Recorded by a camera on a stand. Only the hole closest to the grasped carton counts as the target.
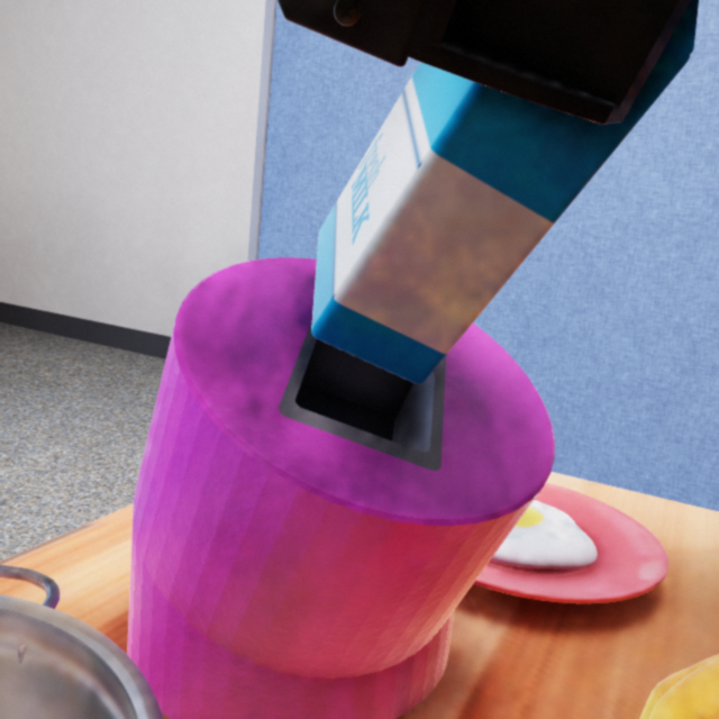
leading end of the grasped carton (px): (364, 304)
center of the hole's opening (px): (375, 363)
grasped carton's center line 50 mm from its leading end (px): (501, 106)
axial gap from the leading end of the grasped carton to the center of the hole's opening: 5 mm
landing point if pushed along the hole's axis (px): (356, 322)
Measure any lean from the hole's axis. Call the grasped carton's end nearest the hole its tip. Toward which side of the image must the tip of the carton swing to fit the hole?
Right
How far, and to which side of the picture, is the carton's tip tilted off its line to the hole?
10.7° to the left
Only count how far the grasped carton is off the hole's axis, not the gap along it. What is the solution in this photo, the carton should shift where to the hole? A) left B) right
B
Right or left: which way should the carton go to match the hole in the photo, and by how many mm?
Right, 7 mm
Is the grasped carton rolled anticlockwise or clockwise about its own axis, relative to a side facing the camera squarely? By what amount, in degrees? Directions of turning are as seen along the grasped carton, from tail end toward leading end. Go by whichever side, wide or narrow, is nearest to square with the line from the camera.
anticlockwise, 18.9°
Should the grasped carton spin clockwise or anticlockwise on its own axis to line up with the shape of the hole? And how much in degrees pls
clockwise, 9.4°
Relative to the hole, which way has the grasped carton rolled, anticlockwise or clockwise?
anticlockwise
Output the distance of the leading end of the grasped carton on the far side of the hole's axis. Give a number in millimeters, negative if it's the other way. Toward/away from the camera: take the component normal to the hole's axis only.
13
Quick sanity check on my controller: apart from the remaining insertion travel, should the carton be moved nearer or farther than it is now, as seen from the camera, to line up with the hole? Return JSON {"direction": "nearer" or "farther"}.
{"direction": "nearer"}
